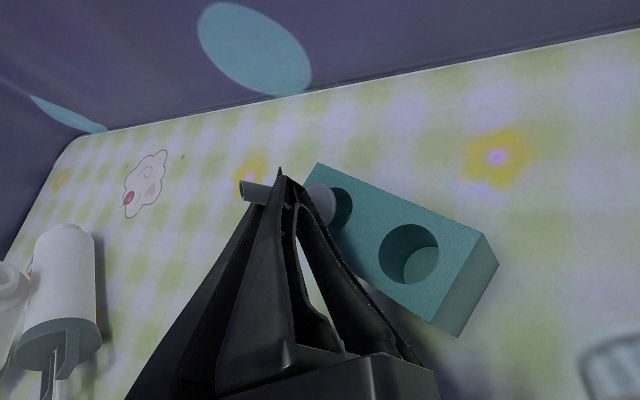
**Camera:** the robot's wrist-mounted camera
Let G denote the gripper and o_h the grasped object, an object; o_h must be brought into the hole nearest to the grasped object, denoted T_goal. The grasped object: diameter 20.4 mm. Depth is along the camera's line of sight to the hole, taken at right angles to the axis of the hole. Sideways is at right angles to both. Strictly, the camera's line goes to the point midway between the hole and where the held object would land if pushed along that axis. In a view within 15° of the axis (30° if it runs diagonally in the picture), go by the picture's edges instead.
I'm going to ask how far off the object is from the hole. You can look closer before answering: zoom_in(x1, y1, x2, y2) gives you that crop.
zoom_in(210, 90, 420, 300)
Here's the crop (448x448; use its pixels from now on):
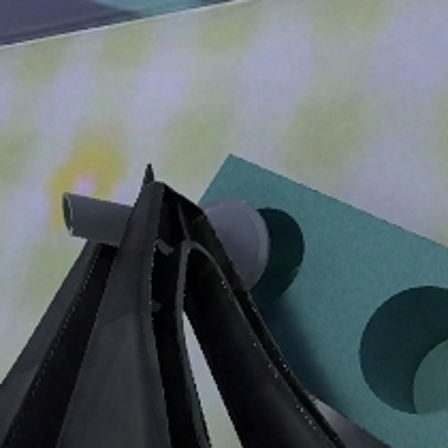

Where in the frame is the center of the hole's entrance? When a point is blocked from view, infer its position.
x=254, y=257

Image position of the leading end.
x=225, y=248

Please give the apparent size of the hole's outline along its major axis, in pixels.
110

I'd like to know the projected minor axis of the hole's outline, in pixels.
86

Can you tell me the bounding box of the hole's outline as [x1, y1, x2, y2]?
[208, 207, 304, 309]

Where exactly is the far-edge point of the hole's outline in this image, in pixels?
x=221, y=232

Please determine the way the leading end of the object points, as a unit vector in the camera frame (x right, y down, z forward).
[0.51, 0.13, 0.85]

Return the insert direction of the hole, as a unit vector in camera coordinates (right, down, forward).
[0.52, 0.40, 0.76]

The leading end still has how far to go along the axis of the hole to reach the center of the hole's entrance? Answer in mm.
10.2 mm

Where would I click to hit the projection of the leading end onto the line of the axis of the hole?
x=229, y=238

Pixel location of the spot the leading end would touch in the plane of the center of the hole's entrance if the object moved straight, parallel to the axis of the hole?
x=250, y=267

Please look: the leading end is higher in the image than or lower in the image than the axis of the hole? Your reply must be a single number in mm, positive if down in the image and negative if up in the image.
2.2

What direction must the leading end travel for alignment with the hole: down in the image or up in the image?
Up

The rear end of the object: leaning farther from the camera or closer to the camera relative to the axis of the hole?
Closer

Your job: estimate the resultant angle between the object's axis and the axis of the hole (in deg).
17
